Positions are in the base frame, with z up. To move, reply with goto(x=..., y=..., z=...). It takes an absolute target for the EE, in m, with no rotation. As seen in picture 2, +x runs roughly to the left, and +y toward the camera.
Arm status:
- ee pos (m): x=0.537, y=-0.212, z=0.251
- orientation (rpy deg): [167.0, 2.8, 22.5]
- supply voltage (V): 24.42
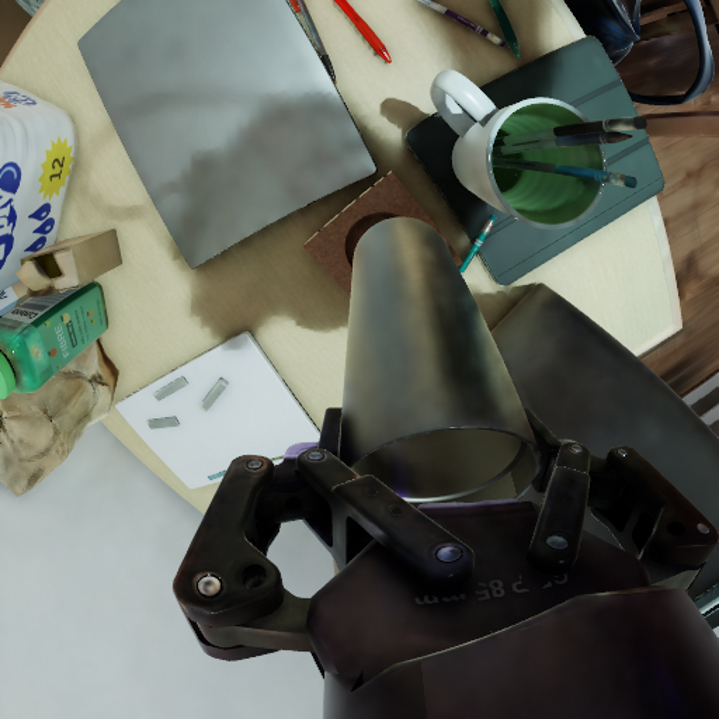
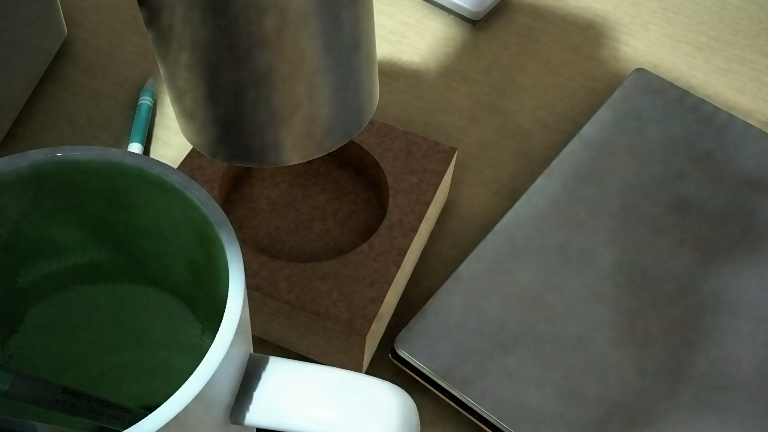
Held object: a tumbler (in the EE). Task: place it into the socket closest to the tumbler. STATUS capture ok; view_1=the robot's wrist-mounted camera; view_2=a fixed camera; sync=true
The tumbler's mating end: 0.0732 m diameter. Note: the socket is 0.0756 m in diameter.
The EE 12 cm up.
goto(x=0.537, y=-0.212, z=0.371)
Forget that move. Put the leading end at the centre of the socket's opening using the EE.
goto(x=0.528, y=-0.227, z=0.182)
